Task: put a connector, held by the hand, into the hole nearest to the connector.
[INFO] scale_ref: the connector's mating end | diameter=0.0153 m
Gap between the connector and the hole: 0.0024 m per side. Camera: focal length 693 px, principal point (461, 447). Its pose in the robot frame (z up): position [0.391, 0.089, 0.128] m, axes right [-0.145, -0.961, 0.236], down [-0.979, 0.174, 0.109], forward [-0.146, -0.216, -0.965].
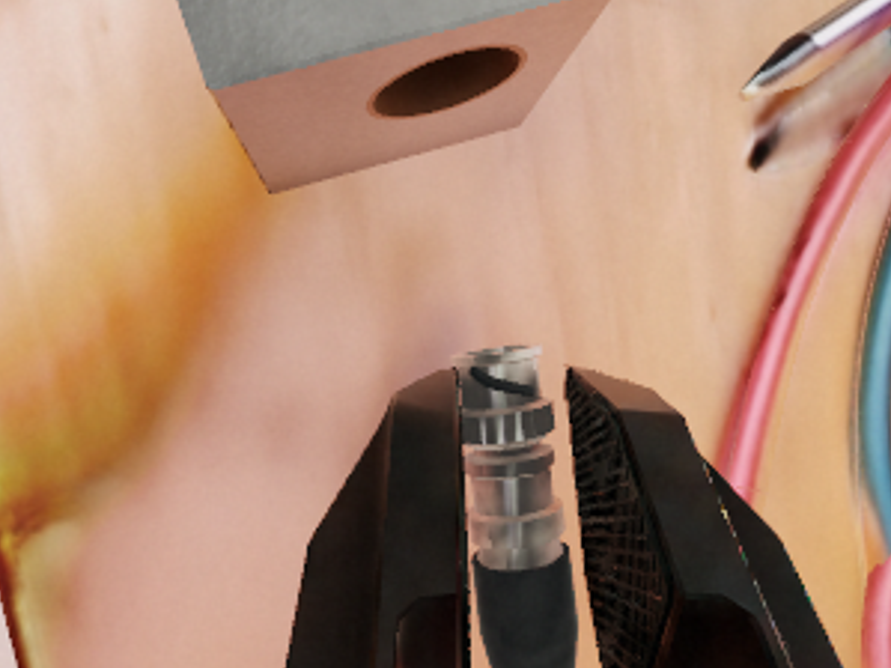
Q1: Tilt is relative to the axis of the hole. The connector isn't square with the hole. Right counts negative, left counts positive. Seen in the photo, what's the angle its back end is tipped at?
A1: 9°
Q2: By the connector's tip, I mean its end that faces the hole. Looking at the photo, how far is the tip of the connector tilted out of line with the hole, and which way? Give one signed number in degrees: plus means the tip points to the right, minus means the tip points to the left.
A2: 9°
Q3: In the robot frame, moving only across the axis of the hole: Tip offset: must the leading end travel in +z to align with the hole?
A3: Yes
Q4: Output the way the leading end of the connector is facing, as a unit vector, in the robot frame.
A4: [1.00, 0.00, 0.06]
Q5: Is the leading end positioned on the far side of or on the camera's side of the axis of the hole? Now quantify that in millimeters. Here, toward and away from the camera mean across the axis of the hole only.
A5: Far side, 2.7 mm
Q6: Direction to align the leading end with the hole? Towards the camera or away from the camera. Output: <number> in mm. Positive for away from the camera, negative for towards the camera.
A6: -2.7
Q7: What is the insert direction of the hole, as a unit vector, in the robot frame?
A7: [0.99, 0.15, 0.00]
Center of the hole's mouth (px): (446, 85)
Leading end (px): (495, 350)
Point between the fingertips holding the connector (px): (502, 381)
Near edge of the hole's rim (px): (440, 58)
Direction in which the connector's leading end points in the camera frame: [-0.13, -0.97, -0.20]
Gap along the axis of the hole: 35.1 mm
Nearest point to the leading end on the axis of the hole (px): (518, 344)
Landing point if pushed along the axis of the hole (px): (424, 99)
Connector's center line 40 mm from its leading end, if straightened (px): (566, 601)
